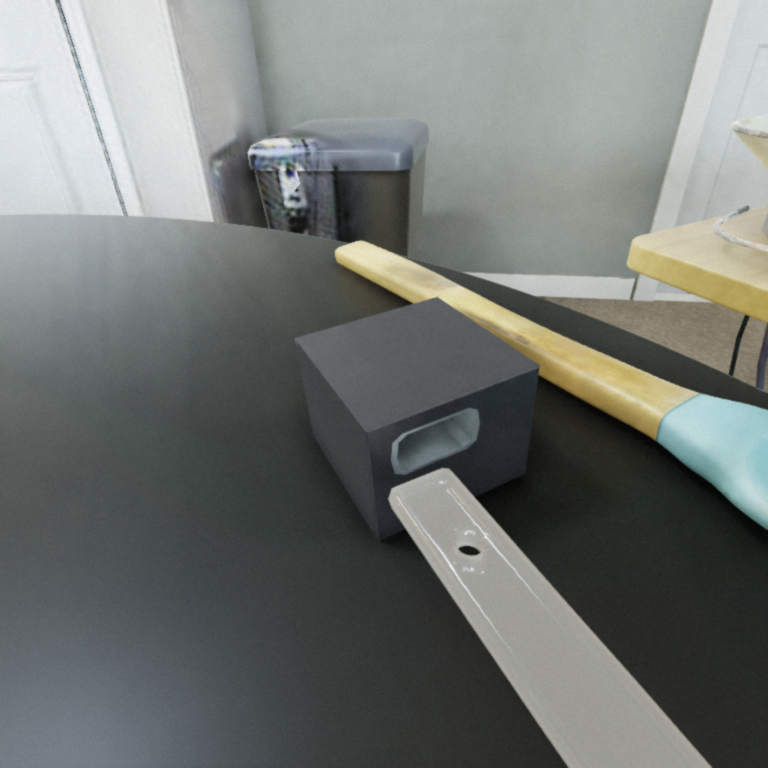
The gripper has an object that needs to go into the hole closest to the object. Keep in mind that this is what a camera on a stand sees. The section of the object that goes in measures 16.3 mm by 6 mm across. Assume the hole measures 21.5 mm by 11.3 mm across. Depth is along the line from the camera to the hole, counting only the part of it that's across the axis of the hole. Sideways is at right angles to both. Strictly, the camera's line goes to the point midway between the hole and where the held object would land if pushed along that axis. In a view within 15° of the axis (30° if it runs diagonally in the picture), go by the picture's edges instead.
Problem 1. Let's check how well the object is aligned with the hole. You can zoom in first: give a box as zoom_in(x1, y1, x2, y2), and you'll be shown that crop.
zoom_in(220, 310, 580, 670)
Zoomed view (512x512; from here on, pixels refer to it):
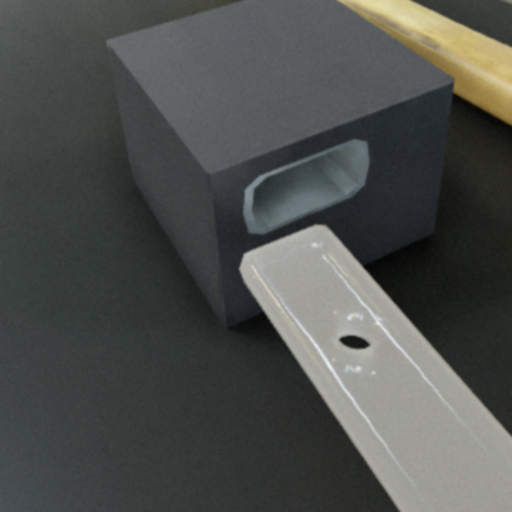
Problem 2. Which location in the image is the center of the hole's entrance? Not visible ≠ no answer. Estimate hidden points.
[308, 186]
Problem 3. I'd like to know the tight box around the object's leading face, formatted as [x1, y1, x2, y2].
[235, 220, 322, 271]
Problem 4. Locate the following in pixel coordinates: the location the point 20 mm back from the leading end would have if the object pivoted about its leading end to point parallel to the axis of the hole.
[354, 339]
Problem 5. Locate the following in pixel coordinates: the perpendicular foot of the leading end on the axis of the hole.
[333, 213]
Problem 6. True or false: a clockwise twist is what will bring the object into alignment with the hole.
False
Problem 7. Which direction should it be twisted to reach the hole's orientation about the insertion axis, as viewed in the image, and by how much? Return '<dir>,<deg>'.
counterclockwise,3
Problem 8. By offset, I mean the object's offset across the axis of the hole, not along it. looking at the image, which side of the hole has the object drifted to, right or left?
left
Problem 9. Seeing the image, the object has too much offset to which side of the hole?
The left
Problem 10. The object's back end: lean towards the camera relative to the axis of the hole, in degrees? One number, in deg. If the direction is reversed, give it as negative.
-1
